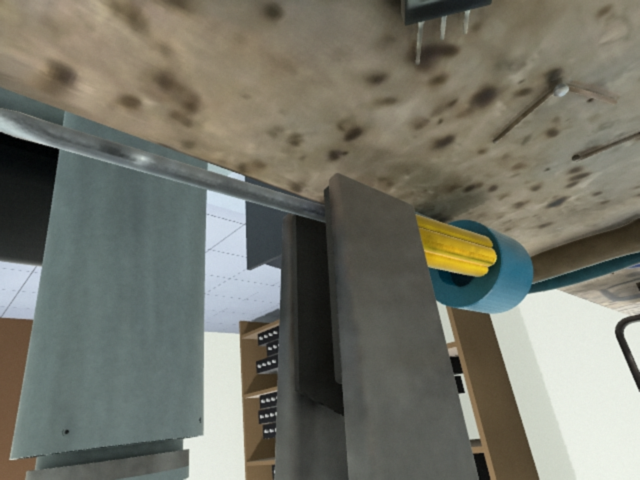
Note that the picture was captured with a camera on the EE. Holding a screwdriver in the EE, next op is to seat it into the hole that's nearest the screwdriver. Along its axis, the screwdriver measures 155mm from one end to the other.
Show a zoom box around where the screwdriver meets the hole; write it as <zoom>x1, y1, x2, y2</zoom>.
<zoom>370, 170, 540, 340</zoom>
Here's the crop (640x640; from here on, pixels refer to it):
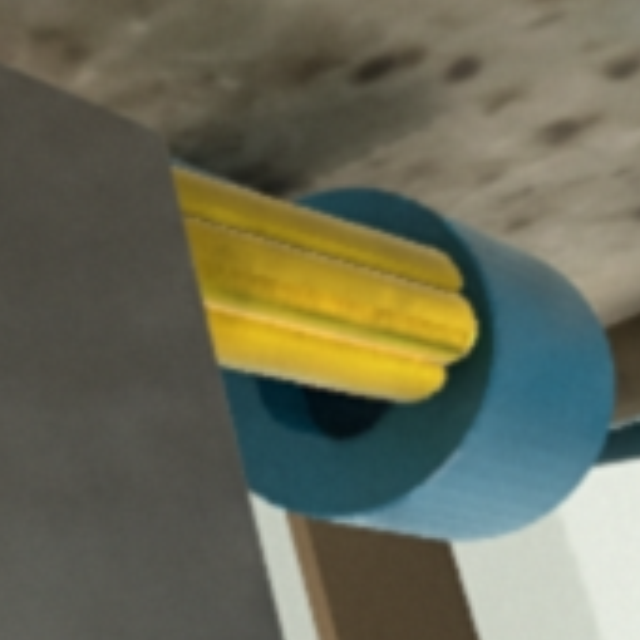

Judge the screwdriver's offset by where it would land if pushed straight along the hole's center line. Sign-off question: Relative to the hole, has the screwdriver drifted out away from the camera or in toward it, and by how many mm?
In toward the camera, 9.1 mm

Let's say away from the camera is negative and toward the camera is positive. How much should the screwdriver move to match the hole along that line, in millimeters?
-9.1 mm

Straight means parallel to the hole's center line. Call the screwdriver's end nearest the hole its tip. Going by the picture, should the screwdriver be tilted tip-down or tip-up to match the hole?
tip-down

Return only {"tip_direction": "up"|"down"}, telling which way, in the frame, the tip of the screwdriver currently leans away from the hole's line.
{"tip_direction": "up"}

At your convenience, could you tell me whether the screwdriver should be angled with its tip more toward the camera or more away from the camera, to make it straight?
Away

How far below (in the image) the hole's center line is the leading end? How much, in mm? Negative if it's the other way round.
-5.1

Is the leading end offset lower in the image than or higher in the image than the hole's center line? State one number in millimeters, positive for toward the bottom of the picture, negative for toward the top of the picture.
-5.1

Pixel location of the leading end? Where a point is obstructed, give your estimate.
(411, 326)

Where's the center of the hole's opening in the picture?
(329, 349)

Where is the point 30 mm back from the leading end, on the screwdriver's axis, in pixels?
(224, 276)

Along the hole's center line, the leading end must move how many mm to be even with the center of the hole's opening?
1.5 mm

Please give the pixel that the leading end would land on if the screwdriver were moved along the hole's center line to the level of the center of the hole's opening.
(418, 329)
